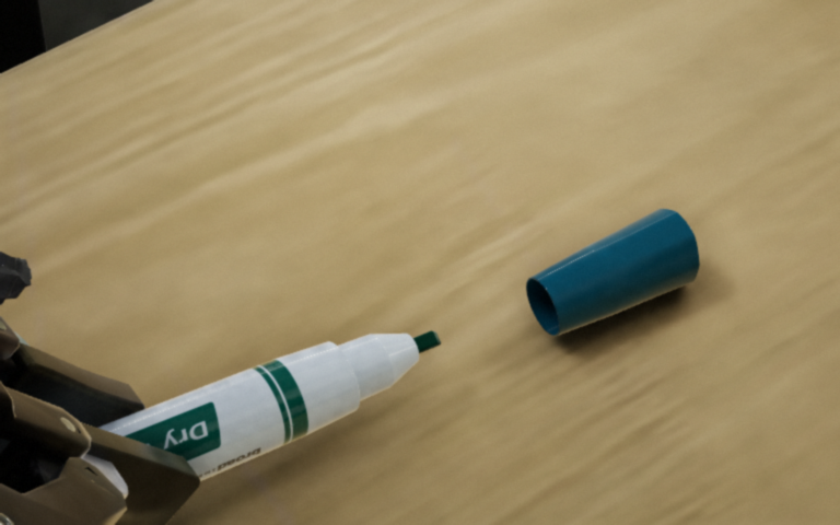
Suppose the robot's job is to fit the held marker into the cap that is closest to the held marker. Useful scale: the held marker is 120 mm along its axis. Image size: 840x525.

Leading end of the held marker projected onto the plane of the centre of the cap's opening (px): [540, 290]
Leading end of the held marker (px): [440, 336]

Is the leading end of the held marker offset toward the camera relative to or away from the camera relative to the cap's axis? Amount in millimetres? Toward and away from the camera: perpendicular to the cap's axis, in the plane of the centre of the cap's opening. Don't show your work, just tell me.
Toward, 3 mm

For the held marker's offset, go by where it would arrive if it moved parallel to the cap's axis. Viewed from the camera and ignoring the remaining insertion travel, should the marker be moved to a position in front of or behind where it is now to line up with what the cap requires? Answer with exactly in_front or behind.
behind
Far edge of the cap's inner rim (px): [533, 311]
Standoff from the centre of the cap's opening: 25 mm
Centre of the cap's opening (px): [542, 306]
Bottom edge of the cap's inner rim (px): [555, 334]

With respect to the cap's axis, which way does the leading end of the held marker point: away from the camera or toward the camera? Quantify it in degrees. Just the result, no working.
Away, 3°

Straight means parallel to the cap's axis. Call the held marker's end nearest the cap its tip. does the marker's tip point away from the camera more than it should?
yes

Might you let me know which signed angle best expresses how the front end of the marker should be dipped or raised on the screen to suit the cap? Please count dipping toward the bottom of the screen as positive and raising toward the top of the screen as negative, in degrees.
-2°

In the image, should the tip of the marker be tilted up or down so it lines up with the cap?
up
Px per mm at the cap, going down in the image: 4.7
